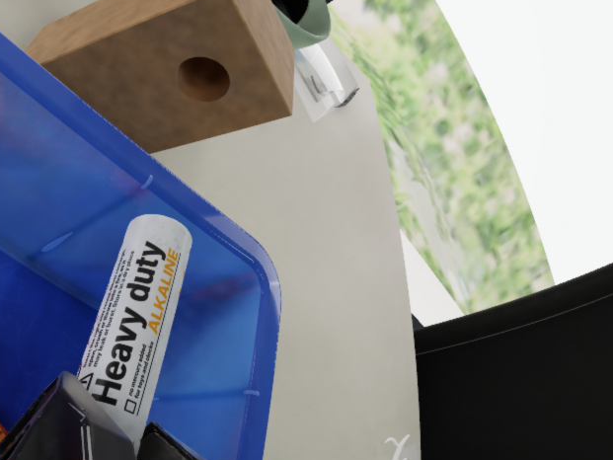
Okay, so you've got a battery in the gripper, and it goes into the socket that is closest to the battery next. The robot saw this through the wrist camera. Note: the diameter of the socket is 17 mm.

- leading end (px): (160, 233)
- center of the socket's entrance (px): (202, 80)
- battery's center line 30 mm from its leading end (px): (123, 359)
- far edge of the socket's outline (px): (196, 100)
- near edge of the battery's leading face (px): (166, 214)
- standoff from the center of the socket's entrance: 62 mm
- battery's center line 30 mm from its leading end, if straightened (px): (122, 359)
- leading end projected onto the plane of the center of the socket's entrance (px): (207, 68)
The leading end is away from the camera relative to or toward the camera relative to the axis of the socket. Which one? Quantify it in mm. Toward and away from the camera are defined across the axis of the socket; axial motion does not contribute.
toward, 5 mm
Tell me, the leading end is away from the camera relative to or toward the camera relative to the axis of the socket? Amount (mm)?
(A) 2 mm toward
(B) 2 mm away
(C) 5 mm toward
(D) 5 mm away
C
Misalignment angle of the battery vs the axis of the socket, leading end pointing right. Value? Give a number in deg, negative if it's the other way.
0
